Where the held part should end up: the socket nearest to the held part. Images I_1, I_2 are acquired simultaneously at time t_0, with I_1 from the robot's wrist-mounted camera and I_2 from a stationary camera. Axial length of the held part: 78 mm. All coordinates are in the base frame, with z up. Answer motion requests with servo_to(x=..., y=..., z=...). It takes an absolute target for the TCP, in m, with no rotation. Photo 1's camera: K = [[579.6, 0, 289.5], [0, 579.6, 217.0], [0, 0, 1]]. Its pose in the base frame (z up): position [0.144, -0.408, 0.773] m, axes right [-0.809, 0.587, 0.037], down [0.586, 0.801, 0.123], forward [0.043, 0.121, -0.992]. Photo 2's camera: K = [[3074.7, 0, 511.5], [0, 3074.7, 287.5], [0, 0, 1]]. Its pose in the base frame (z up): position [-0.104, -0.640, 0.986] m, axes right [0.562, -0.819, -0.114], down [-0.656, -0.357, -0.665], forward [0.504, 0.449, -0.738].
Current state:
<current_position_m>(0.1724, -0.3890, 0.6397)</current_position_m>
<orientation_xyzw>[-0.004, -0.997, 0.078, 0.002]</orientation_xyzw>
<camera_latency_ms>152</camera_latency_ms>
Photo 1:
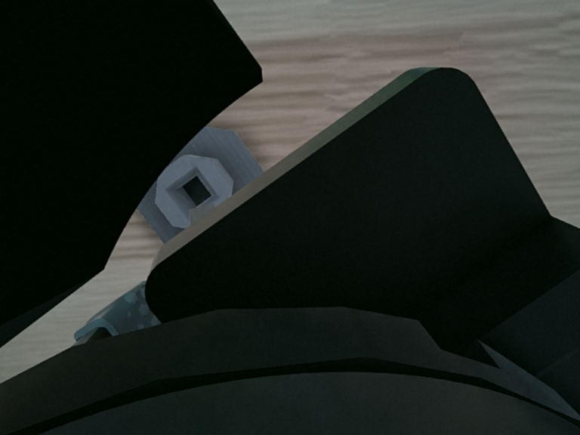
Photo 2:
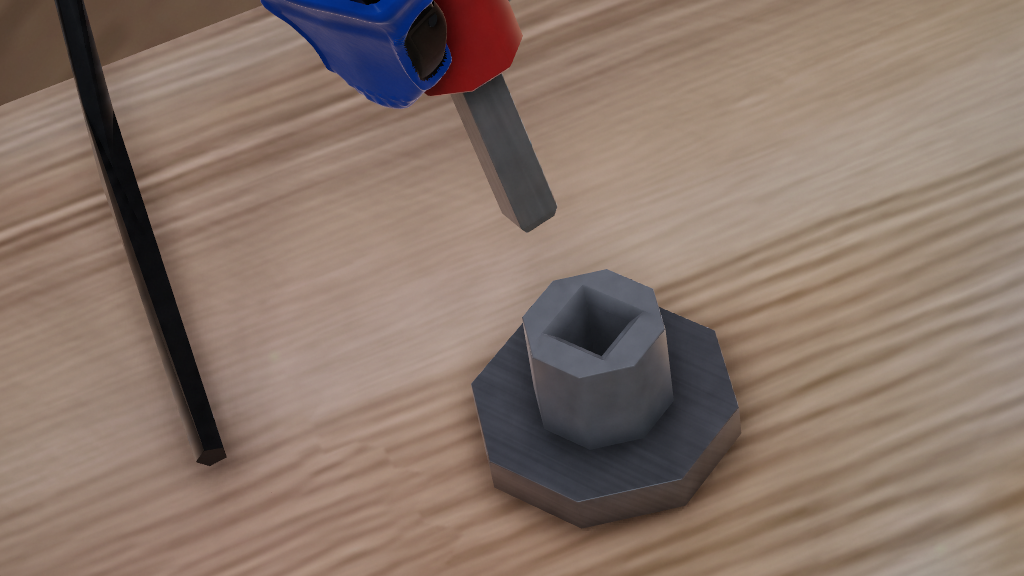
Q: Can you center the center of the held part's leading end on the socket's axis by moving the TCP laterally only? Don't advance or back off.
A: servo_to(x=0.1752, y=-0.3965, z=0.6397)
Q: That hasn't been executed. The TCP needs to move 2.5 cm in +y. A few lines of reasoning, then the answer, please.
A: Now at (0.1724, -0.3890, 0.6397)
Move by (0.0000, 0.0250, 0.0000)
x: 0.1724 + 0.0000 = 0.1724
y: -0.3890 + 0.0250 = -0.3640
z: 0.6397 + 0.0000 = 0.6397
So: servo_to(x=0.1724, y=-0.3640, z=0.6397)
